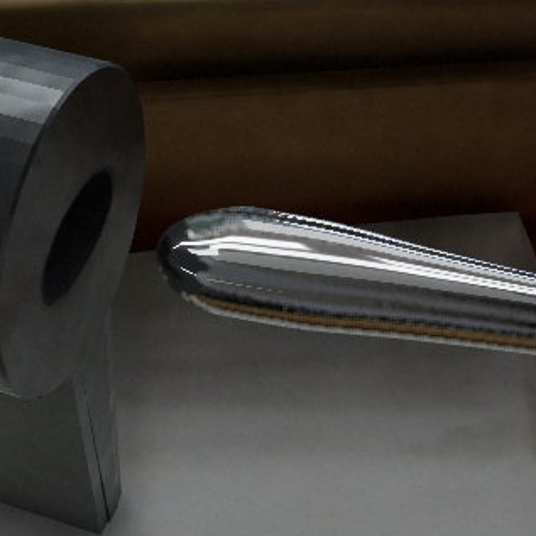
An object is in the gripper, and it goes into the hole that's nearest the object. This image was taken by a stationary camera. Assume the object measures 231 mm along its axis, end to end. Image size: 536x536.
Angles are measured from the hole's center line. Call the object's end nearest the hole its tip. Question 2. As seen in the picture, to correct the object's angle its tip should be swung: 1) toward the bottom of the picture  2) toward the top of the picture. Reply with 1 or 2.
2
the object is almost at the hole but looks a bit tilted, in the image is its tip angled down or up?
its tip is angled down.
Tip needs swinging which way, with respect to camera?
Toward the camera.
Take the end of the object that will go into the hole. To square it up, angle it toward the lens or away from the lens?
Toward the lens
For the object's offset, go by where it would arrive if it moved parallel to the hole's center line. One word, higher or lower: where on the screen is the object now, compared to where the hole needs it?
higher
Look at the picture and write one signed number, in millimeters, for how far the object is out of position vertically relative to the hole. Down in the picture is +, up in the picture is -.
-1.5 mm
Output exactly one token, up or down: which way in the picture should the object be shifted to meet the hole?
down
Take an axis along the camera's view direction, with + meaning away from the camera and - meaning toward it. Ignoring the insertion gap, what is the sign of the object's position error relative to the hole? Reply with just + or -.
+
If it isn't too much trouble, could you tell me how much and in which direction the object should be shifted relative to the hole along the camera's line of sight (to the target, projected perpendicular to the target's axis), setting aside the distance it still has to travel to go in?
4.5 mm toward the camera
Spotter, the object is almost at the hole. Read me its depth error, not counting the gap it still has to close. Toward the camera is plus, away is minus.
-4.5 mm
